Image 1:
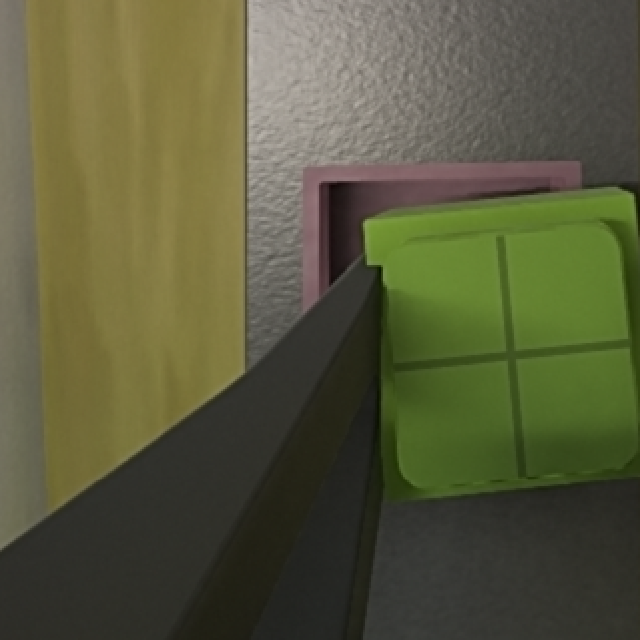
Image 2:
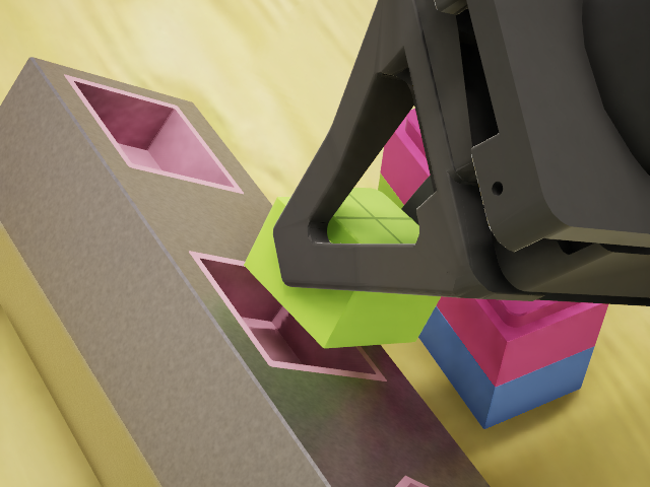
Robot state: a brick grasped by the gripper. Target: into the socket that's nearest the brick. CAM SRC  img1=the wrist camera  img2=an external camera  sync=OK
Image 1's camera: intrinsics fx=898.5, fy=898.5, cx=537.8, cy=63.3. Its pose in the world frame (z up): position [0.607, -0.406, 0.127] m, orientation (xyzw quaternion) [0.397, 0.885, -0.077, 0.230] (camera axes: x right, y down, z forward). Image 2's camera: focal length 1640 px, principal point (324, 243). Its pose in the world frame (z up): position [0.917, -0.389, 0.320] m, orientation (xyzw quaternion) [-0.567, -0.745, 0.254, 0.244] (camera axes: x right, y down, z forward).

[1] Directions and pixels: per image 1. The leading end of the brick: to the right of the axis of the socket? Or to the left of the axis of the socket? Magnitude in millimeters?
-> Right, 9.1 mm
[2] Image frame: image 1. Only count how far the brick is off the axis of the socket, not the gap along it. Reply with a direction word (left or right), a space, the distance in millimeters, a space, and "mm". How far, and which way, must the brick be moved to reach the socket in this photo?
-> left 9.1 mm
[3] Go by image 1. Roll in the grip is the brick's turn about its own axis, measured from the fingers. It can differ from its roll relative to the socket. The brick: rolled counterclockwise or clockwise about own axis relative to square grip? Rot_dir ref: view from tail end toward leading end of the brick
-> Counterclockwise
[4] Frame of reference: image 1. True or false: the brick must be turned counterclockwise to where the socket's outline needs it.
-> False
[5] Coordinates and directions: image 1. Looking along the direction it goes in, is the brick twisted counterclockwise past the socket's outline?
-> Yes.
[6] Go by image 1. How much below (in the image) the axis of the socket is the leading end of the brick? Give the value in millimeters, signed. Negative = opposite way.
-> 0.5
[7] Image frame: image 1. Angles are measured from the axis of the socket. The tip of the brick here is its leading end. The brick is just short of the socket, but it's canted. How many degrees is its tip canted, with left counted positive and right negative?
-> -7.1°
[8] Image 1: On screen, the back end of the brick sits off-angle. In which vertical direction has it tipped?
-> Up
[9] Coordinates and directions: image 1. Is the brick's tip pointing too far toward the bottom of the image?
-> Yes
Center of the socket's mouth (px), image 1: (445, 303)
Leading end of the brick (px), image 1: (514, 315)
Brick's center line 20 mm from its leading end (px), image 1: (512, 347)
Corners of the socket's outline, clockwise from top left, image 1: (318, 182), (566, 176), (568, 421), (318, 436)
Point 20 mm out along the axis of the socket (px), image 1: (451, 342)
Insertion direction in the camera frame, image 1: [-0.14, 0.03, 0.99]
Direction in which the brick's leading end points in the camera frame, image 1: [-0.02, 0.10, 1.00]
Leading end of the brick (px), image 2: (330, 303)
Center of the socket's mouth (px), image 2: (288, 316)
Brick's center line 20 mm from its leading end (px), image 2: (367, 233)
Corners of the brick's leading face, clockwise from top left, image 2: (242, 264), (336, 262), (416, 342), (323, 348)
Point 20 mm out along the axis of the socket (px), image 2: (335, 251)
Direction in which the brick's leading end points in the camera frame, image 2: [-0.42, 0.81, 0.40]
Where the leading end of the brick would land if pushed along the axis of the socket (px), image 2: (316, 322)
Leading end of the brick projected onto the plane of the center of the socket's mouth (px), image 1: (509, 304)
